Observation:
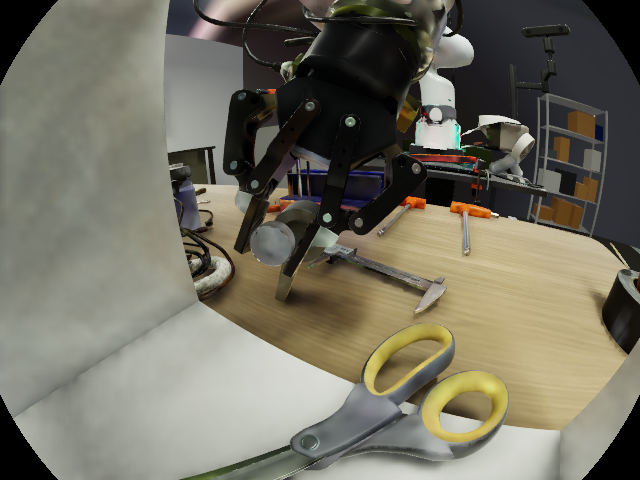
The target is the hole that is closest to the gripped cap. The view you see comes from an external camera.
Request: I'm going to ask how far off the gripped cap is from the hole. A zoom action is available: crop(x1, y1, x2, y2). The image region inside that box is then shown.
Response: crop(230, 140, 340, 250)
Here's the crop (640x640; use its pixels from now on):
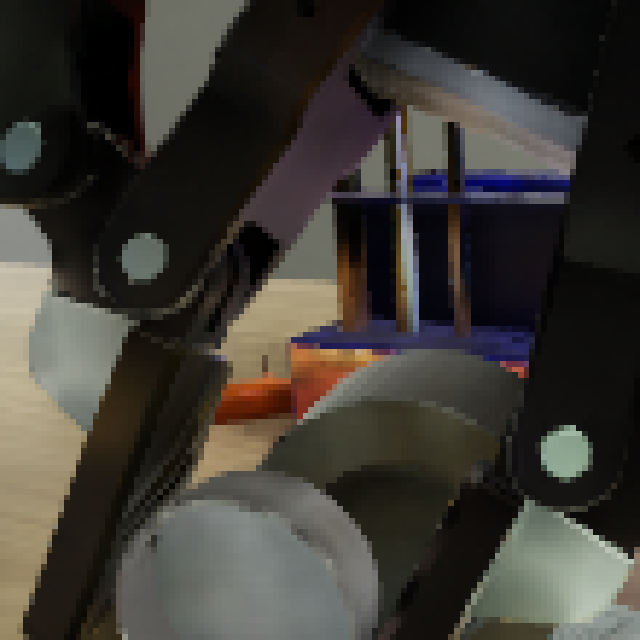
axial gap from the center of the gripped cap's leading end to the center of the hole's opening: 0.0342 m
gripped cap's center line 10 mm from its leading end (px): (236, 616)

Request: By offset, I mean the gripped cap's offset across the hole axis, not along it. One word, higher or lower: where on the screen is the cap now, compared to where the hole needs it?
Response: higher

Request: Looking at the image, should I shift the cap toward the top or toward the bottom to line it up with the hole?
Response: Shift it toward the bottom of the image.
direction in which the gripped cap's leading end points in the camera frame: [0.16, -0.38, 0.91]

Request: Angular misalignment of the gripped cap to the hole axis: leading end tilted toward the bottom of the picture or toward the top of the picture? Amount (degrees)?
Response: 0.1 degrees down
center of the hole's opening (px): (396, 563)
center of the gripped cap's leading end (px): (266, 580)
